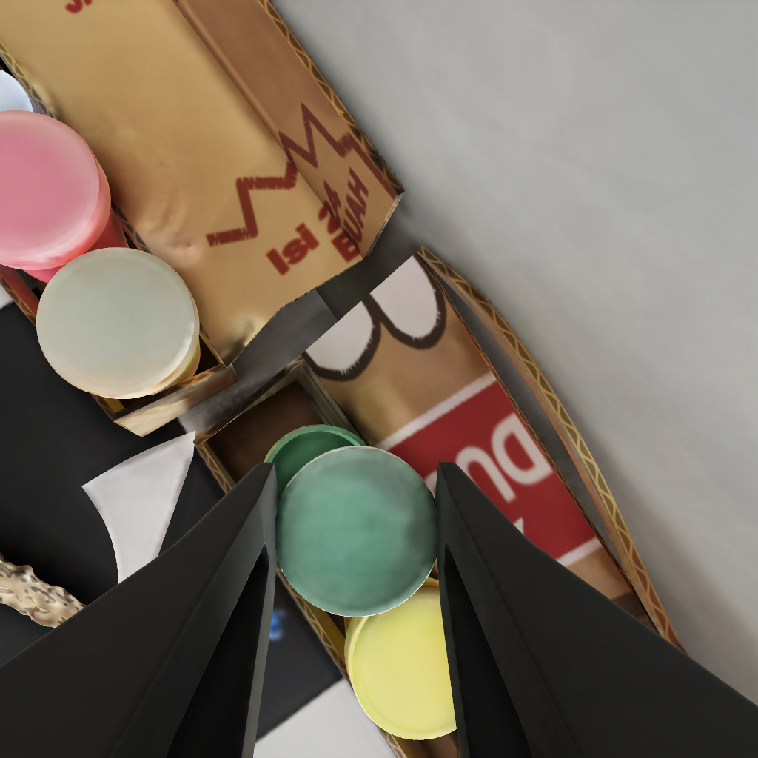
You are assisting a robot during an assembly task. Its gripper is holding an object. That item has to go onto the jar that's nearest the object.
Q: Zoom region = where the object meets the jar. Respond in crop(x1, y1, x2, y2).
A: crop(170, 360, 530, 720)
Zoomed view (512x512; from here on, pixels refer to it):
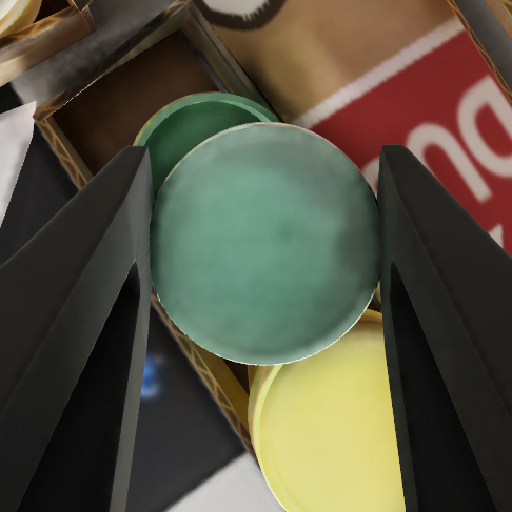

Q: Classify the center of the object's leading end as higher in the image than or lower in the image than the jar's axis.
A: Lower

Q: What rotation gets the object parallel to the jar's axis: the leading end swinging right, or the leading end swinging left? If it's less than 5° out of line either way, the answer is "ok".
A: Left

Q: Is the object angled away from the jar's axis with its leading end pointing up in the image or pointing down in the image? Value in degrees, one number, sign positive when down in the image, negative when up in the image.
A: -2

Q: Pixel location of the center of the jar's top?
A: (216, 179)

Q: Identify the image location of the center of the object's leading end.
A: (266, 233)

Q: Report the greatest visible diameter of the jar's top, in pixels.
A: 176

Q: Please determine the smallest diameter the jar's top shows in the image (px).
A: 171

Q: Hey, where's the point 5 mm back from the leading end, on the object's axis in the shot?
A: (266, 239)

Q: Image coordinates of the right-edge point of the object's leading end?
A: (377, 233)

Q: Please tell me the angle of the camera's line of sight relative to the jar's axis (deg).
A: 6

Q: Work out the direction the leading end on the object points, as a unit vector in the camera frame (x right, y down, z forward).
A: [-0.03, 0.07, 1.00]

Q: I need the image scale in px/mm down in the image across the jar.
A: 6.9

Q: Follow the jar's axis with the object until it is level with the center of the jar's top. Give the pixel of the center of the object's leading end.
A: (258, 227)

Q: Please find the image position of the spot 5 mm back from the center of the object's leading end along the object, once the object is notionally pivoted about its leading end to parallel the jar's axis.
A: (271, 237)
